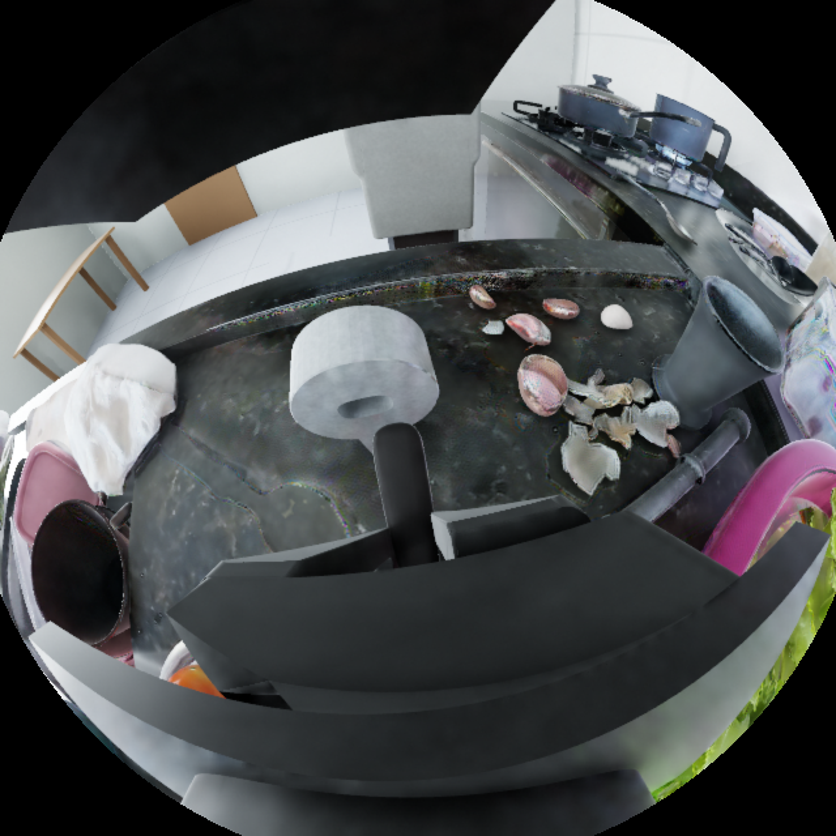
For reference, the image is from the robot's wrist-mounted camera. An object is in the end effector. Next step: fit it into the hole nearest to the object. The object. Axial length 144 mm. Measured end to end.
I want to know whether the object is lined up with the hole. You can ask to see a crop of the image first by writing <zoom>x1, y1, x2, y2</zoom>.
<zoom>280, 300, 520, 540</zoom>
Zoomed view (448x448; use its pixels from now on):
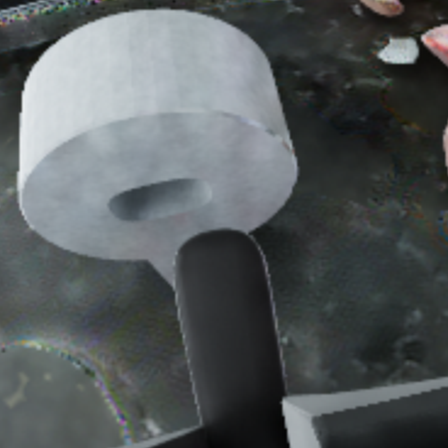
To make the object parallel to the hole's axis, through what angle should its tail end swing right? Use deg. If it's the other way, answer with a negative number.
0
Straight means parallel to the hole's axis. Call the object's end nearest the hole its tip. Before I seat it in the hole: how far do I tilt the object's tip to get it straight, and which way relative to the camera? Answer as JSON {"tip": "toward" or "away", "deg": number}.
{"tip": "away", "deg": 13}
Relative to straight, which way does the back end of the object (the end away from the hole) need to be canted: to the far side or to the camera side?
Camera side
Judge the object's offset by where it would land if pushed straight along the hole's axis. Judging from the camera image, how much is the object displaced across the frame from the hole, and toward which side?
9.8 mm toward the right
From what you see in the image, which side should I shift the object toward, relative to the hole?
The left
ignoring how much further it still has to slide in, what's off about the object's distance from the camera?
it's too far
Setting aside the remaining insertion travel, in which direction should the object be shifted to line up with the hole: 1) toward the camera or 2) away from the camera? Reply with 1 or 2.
1
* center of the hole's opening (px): (160, 200)
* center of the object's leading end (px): (213, 231)
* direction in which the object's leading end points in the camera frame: [-0.18, -0.95, 0.24]
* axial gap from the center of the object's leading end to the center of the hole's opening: 8.0 mm
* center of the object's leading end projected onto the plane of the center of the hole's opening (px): (207, 198)
